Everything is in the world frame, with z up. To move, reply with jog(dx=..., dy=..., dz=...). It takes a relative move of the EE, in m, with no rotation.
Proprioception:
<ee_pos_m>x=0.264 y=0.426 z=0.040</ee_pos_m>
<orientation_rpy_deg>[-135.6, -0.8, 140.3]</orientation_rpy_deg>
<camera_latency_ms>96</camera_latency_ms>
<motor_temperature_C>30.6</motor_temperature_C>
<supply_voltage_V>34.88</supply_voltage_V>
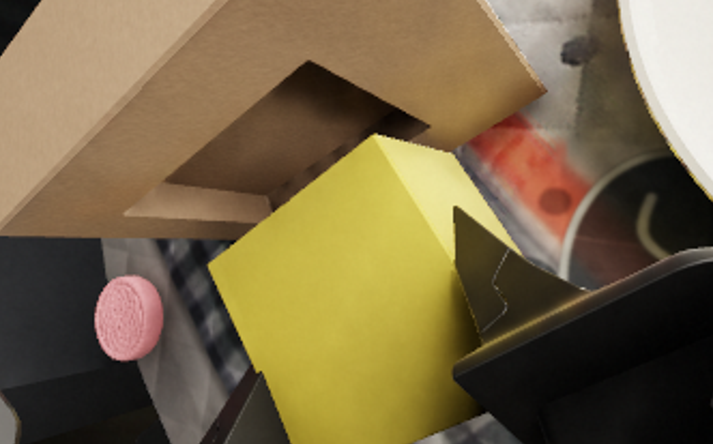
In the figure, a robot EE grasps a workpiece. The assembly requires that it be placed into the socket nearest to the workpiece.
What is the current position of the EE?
x=0.264 y=0.426 z=0.040

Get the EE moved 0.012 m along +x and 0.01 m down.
jog(dx=0.012, dy=0.000, dz=-0.010)
